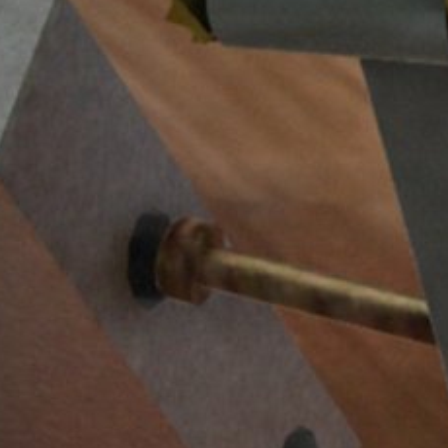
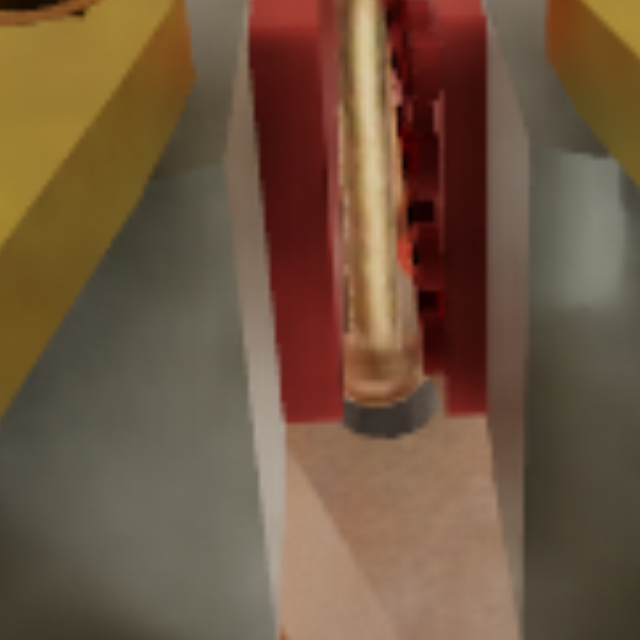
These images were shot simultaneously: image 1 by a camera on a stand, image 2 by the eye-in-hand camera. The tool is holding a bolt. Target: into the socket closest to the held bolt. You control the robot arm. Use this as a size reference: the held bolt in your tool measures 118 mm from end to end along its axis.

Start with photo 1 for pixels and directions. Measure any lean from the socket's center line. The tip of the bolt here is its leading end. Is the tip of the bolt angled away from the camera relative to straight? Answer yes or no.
no

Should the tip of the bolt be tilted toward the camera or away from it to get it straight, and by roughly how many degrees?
Away from the camera, 6°

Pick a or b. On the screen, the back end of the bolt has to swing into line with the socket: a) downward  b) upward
b

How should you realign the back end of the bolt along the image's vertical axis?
Tilt it up
